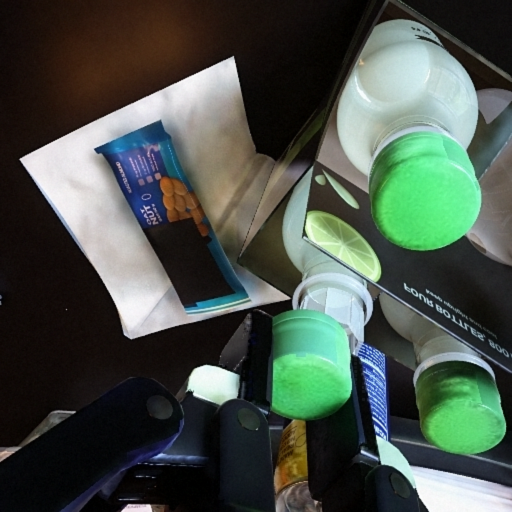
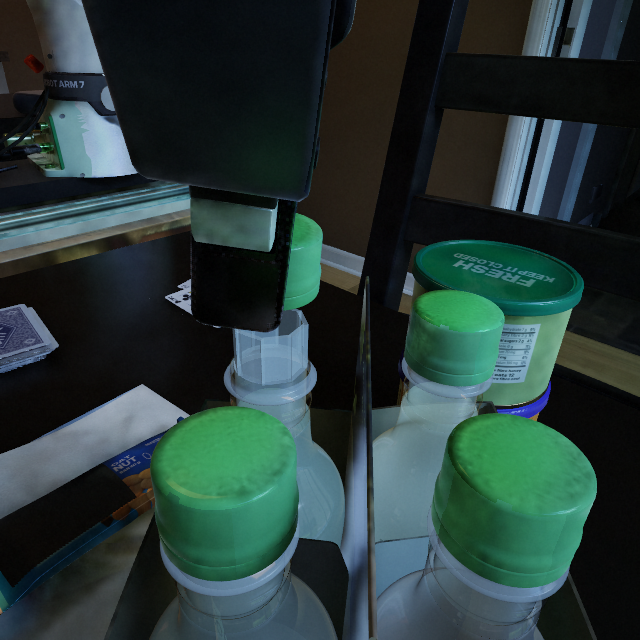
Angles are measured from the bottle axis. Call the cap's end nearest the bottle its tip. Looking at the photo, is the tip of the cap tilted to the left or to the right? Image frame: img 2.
To the left.
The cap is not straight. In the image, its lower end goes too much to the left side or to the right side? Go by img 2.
left
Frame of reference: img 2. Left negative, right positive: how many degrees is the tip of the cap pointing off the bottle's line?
-3°
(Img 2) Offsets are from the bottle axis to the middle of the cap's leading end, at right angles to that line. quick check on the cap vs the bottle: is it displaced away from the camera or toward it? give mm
away from the camera, 8 mm
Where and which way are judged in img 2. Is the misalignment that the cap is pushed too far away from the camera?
Yes
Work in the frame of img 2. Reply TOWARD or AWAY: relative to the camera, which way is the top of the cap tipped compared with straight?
TOWARD
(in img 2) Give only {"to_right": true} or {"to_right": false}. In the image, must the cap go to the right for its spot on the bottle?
{"to_right": false}
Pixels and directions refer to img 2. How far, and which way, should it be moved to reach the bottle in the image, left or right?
1 mm left
